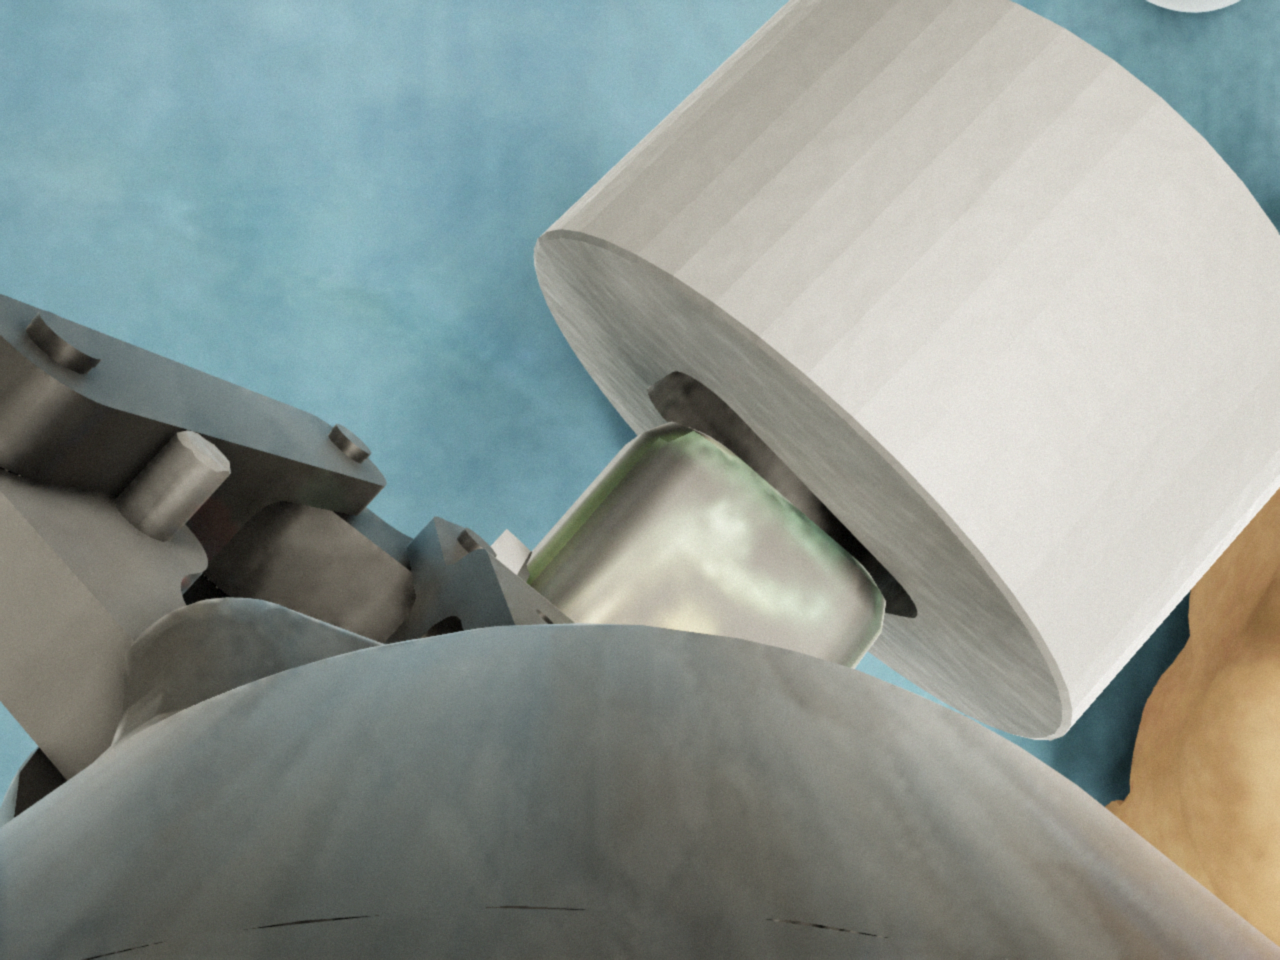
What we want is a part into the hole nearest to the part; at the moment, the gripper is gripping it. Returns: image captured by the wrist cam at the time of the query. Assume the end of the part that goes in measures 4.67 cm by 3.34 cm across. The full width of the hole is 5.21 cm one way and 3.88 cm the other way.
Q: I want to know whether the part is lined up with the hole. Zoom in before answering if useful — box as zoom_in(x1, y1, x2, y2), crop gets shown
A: zoom_in(570, 250, 1070, 750)
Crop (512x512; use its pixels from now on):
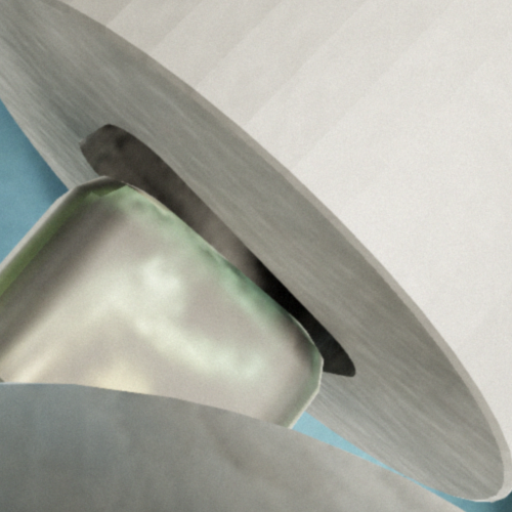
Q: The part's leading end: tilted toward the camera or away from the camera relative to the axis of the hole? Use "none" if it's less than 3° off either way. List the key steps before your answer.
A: Leading end at (201, 267)
20 mm back along its center line: (117, 370)
If it were straight, that would be at (109, 363)
The difference has a component of 0.1 px toward the camera
At about 0.63 px/mm, that's 0.1 / 0.63 = 0.2 mm
Its tail end leans asin(0.2 / 20) = 1° that way, so its leading end points away from the camera
=> none
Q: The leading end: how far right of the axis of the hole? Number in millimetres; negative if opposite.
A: +0.5
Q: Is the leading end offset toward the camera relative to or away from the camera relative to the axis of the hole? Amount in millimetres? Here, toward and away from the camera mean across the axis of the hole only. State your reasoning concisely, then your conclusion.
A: Leading end at (201, 267), hole at (210, 253)
Gap along the axis ≈ 3.4 mm
Pushed straight in, it lands at (216, 251)
Its miss has a component of 5.5 px toward the camera
Scale that way ≈ 1.45 px/mm
Offset = 5.5 / 1.45 = 3.8 mm
=> toward, 3.8 mm
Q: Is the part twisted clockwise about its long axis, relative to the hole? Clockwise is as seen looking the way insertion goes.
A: no
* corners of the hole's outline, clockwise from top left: (70, 146), (120, 115), (377, 382), (280, 362)
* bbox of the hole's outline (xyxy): [70, 115, 377, 382]
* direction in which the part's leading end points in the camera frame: [0.63, -0.76, 0.17]
